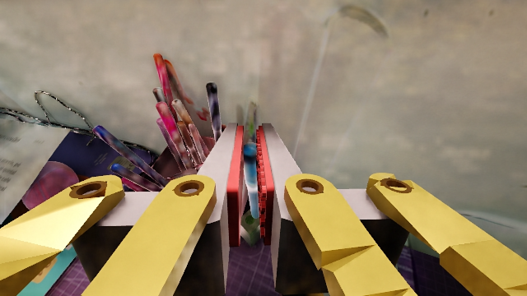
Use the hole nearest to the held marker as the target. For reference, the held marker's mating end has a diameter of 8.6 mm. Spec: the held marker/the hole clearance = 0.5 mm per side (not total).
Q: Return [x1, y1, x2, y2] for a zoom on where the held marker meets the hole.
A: [210, 160, 310, 260]
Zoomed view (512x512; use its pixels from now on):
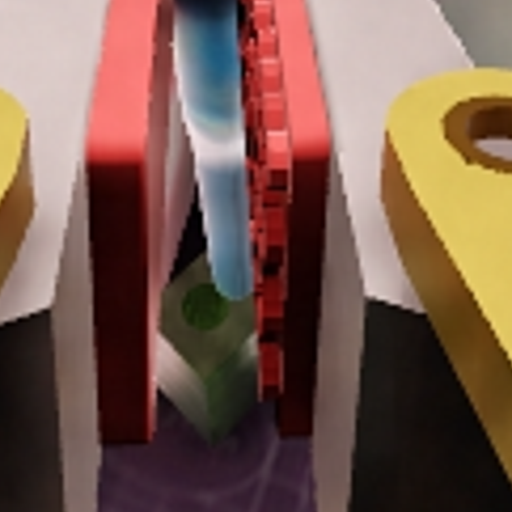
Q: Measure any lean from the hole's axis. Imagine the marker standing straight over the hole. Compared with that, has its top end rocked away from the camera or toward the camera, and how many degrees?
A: Toward the camera, 5 degrees.
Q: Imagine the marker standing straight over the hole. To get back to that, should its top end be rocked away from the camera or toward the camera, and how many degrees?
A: Away from the camera, 5 degrees.
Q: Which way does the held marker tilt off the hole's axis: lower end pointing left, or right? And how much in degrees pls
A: 1° right
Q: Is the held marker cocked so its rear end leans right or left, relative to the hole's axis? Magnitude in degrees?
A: 1° left
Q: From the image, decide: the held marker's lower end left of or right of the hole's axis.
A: right
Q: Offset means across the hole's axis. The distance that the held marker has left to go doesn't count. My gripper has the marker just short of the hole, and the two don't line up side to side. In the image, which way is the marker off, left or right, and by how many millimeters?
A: Right, 6.6 mm
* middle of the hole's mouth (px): [205, 306]
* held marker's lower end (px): [237, 296]
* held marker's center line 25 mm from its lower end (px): [234, 258]
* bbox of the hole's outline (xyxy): [182, 283, 228, 330]
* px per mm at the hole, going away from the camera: 4.9
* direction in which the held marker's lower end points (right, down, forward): [-0.01, 0.56, 0.83]
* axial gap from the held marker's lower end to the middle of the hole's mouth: 4.7 mm
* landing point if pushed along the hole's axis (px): [237, 304]
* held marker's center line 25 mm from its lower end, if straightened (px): [235, 247]
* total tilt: 5°
